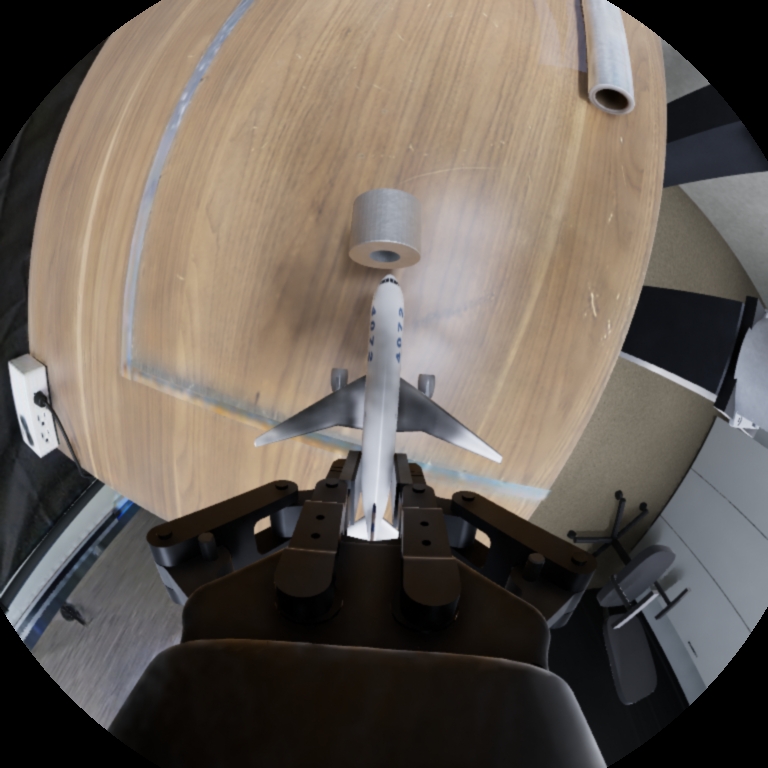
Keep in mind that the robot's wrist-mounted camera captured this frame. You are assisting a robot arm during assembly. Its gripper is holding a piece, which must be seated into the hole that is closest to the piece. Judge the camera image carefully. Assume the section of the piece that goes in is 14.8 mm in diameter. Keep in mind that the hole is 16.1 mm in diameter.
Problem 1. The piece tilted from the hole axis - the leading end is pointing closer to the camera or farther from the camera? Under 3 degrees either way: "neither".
neither
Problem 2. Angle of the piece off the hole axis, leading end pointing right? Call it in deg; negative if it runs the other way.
+1
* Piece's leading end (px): (390, 274)
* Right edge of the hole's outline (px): (400, 257)
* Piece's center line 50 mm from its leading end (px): (383, 372)
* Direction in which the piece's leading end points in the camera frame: [0.07, -1.00, -0.01]
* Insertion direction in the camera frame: [0.06, -1.00, -0.02]
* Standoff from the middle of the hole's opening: 10.0 mm
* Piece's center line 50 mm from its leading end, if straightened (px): (384, 372)
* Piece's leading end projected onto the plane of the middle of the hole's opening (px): (391, 256)
